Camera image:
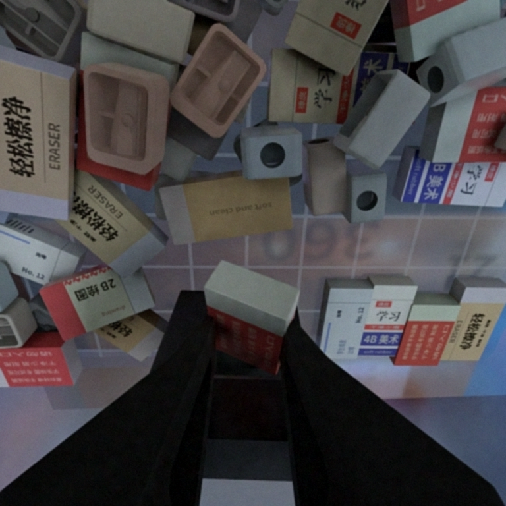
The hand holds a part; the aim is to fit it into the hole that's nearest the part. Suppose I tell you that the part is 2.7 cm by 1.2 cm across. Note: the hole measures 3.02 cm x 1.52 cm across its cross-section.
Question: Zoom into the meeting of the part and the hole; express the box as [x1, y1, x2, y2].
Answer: [150, 220, 350, 420]
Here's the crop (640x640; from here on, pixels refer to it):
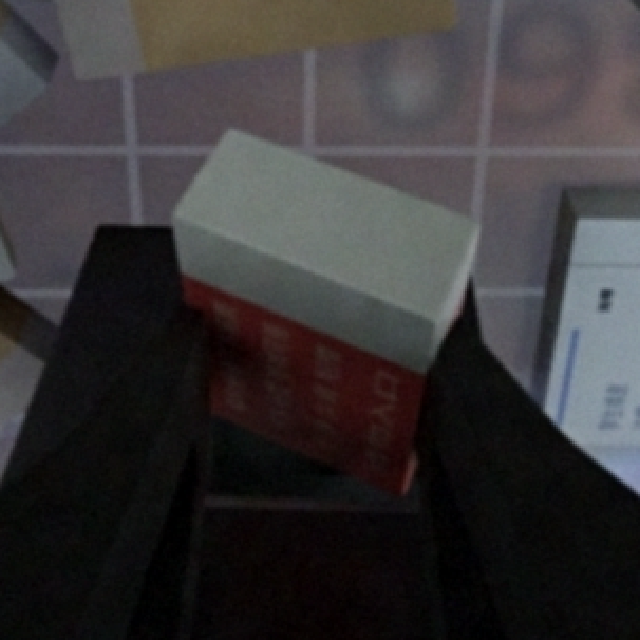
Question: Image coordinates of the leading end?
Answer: (320, 412)
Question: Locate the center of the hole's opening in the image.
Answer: (320, 452)
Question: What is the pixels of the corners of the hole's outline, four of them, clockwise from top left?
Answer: (210, 407), (434, 414), (442, 503), (195, 495)
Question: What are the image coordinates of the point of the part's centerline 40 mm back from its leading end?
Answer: (324, 239)
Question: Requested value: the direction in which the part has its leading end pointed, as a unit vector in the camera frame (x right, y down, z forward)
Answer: [-0.02, 0.64, 0.77]
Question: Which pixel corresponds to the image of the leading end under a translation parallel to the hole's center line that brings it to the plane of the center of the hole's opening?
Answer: (318, 453)
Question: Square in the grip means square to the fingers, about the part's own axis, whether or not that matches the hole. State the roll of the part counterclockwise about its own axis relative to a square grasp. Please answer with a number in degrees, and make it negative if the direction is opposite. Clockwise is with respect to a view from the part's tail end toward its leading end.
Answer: -25
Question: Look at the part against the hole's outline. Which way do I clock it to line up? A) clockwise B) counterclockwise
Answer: B
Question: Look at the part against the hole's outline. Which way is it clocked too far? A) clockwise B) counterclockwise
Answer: A
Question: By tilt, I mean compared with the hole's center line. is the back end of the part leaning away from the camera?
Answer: no
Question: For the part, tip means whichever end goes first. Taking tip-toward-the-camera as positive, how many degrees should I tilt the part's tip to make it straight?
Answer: 23 degrees
